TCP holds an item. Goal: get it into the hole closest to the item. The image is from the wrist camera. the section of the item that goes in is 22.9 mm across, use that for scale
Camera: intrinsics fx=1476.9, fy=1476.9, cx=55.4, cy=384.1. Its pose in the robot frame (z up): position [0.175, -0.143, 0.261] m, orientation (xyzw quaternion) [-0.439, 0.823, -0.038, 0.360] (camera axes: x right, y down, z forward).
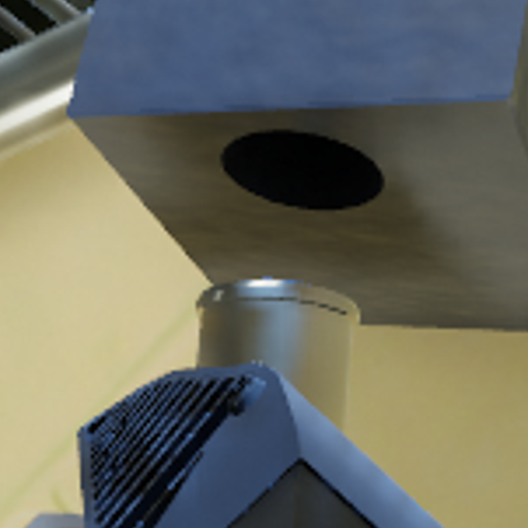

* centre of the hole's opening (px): (301, 172)
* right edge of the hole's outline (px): (383, 187)
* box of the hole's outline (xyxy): [221, 130, 383, 210]
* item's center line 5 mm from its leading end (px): (276, 320)
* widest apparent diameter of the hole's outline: 164 px
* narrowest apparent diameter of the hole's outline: 75 px
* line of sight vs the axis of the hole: 63°
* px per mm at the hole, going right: 6.9
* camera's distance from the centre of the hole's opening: 22.0 cm
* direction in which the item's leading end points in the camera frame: [0.11, -0.97, 0.21]
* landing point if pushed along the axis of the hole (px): (303, 170)
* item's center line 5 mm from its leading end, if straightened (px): (272, 318)
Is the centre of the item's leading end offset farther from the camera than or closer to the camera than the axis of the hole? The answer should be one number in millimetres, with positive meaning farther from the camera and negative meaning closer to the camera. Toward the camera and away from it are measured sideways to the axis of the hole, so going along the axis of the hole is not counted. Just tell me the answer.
-0.7
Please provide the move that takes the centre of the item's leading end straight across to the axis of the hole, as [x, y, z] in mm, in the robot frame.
[0.4, 0.4, -0.4]
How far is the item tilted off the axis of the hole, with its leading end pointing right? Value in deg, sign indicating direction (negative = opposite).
-7
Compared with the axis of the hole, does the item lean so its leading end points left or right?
left
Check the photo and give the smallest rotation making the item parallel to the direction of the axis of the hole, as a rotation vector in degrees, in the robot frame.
[6, 6, -3]
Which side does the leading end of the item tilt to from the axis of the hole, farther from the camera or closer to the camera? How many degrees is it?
6° closer
